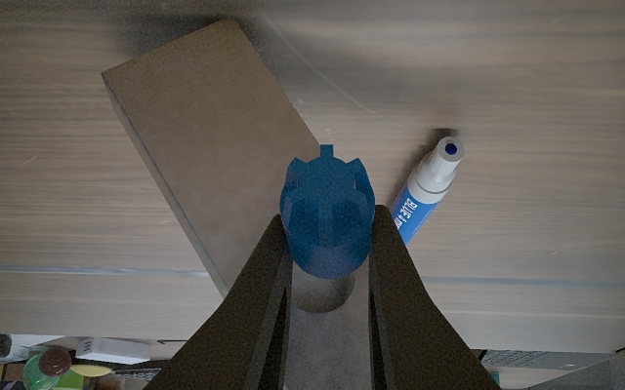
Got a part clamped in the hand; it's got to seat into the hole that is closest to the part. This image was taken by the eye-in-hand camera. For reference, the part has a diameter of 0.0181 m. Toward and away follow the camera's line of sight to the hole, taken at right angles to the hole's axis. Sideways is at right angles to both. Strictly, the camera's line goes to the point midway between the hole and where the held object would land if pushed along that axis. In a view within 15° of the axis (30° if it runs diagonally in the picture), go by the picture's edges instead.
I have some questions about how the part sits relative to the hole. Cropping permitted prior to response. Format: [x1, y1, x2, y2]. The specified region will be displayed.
[170, 110, 420, 360]
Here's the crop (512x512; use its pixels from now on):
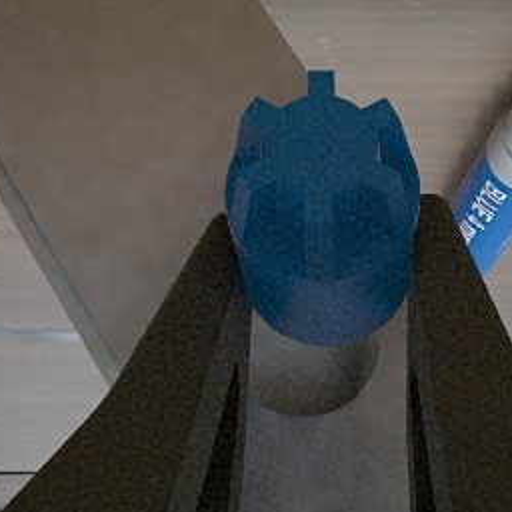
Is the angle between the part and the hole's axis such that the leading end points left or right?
Right
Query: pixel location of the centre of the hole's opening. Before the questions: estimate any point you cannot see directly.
(301, 338)
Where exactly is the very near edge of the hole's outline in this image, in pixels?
(273, 410)
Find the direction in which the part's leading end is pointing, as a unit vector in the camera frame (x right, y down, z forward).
[0.05, 0.43, 0.90]
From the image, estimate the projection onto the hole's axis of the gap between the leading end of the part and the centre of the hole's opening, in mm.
28 mm
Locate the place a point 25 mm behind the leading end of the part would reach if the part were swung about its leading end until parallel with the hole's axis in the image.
(361, 179)
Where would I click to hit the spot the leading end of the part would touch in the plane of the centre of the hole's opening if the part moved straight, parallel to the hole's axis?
(299, 336)
